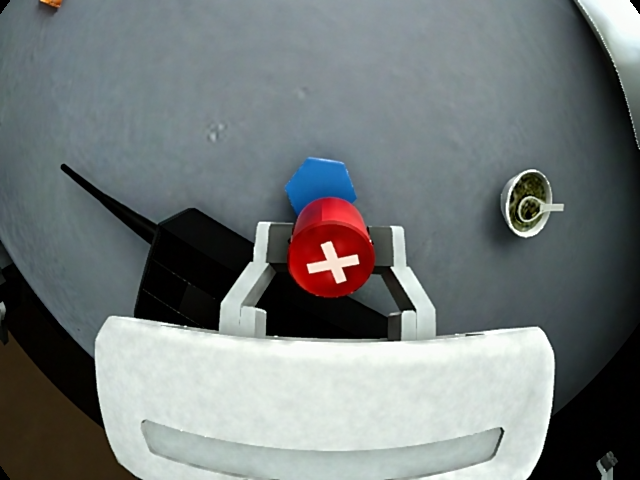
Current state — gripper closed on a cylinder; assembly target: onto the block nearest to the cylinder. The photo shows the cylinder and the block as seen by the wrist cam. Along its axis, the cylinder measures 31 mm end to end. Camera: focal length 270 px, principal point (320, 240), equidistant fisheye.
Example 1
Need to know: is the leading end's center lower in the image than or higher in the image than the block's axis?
Lower

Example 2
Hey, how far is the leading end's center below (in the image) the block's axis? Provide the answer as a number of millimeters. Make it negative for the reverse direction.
16.6
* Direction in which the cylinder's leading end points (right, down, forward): [0.02, -0.40, 0.91]
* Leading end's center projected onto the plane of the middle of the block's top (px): (329, 228)
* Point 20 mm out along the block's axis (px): (321, 200)
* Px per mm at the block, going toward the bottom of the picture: 2.2
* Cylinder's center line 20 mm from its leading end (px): (330, 249)

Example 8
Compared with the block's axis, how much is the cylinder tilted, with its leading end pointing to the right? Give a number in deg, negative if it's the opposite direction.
1.1
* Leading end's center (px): (329, 230)

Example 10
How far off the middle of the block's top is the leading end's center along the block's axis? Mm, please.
Unclear from nearly end-on: probably 0 to 10 mm. A look from the side would help.

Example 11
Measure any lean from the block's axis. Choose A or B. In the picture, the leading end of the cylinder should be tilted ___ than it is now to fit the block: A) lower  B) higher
A

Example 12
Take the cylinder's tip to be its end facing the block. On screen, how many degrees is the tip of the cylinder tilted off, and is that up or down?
5.3°, up
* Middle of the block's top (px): (321, 192)
